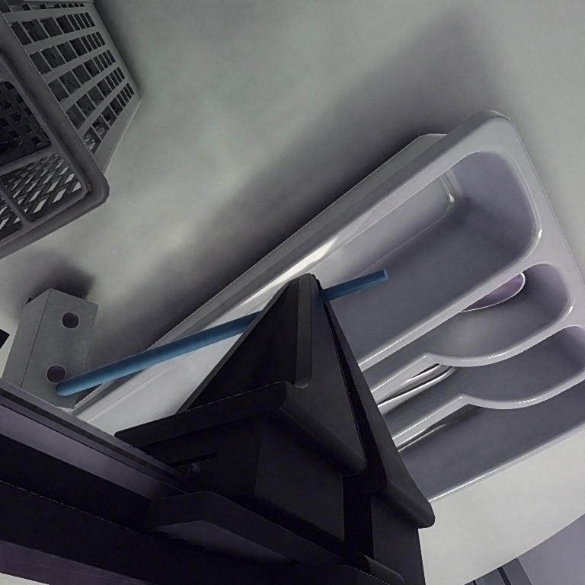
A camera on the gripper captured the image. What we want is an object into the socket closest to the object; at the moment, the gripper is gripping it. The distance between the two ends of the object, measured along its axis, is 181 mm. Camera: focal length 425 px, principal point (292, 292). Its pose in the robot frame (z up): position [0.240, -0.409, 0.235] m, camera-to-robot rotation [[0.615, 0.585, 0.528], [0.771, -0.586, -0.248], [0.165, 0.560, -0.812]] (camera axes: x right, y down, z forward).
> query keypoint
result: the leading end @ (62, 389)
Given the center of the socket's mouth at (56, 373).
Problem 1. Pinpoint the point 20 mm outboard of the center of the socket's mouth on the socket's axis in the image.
(74, 366)
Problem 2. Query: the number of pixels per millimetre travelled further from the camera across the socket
2.0
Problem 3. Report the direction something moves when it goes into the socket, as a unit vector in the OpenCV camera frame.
[-0.77, 0.29, 0.57]
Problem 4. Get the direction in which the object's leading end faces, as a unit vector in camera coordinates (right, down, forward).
[-0.82, 0.31, 0.48]
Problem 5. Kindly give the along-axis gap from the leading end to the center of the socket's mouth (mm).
1.9
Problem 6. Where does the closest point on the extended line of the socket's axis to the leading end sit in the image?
(57, 373)
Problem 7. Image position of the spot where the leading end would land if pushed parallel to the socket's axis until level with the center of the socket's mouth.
(60, 389)
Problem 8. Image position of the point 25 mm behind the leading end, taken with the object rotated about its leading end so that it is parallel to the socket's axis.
(86, 380)
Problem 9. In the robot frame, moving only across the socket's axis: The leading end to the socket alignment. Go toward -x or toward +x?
-x
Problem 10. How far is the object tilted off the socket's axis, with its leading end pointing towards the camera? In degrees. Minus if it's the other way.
6
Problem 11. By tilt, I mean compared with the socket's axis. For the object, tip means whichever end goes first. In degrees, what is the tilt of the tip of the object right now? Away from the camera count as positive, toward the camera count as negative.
-6°
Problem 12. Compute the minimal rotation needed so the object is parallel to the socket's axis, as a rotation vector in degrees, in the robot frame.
[5, -2, 4]
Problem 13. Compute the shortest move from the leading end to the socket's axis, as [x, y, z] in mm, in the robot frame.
[-6.1, 2.6, -5.4]
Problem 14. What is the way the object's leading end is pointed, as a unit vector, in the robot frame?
[-0.07, -0.93, -0.35]
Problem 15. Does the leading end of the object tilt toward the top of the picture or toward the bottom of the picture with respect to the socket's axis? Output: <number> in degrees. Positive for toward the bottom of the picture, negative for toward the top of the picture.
0
